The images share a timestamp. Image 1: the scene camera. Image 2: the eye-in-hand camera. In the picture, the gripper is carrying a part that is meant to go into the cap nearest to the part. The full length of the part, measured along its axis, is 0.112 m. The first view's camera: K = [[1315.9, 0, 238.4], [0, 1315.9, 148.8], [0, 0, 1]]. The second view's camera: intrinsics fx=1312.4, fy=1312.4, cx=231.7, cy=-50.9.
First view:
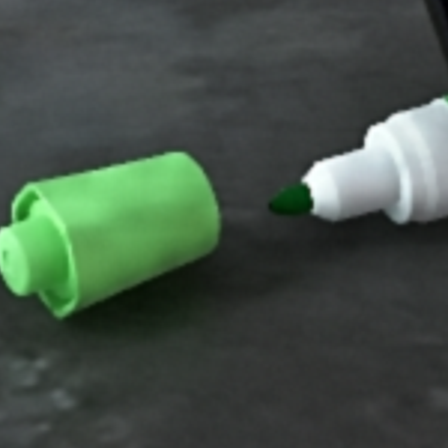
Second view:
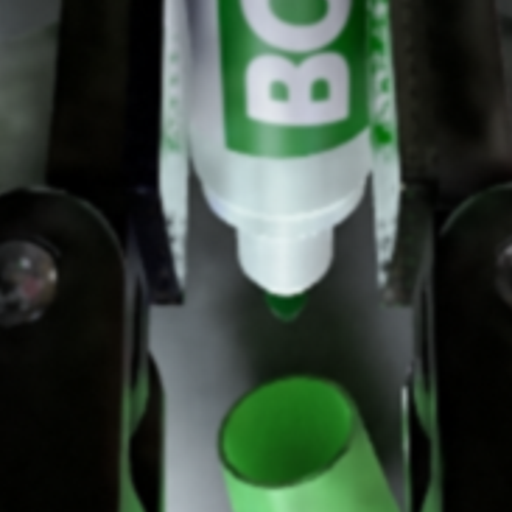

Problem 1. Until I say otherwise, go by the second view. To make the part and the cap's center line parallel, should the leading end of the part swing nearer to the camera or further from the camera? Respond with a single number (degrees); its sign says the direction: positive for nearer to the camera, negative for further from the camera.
+10

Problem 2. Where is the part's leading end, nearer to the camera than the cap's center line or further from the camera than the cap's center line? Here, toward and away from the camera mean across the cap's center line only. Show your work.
The second view: leading end at x=286, y=315, cap at x=286, y=428
The first view: leading end at x=270, y=207, cap at x=189, y=203
Let g be the gap along the axis, d the offset away from the second view's camera, and s the offset to the right in the second view
s ≈ 3.6 mm
In the second view it looks 10.2 mm out along the axis: 0.7 g + 0.71 d - 0.01 s = 10.2
In the first view it looks 11.0 mm out along the axis: 0.88 g - 0.38 d + 0.28 s = 11.0
Solving: g = 12.3 mm, d = 2.3 mm
Final answer: Further

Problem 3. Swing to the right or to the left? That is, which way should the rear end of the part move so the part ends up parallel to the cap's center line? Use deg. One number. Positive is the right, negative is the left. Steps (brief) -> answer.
Leading end at x=286, y=315
30 mm back along its center line: x=281, y=90
If it were straight, that would be at x=210, y=74
The difference has a component of 61.2 px to the right
At about 10.97 px/mm, that's 61.2 / 10.97 = 5.6 mm
Its rear end leans asin(5.6 / 30) = 11° that way, so its leading end points to the left
Final answer: -11

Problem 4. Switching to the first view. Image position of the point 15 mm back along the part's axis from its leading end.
x=362, y=181

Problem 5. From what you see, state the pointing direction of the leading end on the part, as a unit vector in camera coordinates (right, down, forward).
[-0.93, 0.25, -0.28]

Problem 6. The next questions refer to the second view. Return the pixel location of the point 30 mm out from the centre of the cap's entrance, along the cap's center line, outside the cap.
x=211, y=204

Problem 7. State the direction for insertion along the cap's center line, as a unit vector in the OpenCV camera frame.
[0.25, 0.87, 0.43]

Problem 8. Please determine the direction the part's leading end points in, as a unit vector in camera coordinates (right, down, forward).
[0.04, 0.83, 0.56]

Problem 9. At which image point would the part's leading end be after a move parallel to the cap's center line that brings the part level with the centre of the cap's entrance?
x=313, y=401

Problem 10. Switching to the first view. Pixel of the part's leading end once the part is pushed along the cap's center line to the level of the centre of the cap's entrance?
x=200, y=231

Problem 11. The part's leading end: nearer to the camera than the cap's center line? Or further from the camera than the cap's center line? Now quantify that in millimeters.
0.2 mm nearer

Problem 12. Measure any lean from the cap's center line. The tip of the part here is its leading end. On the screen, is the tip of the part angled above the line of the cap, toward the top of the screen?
Yes

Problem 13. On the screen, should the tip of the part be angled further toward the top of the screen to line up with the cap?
No
